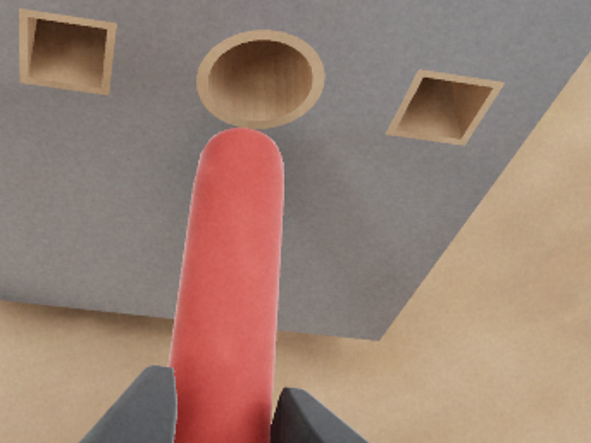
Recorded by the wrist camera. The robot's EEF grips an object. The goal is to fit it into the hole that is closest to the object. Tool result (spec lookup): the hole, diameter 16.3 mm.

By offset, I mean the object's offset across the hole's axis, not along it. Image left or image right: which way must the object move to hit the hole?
Image right

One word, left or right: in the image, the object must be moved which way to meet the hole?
right

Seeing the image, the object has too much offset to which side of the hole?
The left

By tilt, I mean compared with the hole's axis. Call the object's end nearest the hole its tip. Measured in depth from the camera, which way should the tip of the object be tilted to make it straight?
Toward the camera

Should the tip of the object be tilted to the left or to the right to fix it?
The tip should be tilted to the left.

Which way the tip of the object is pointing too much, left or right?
It points too much to the right.
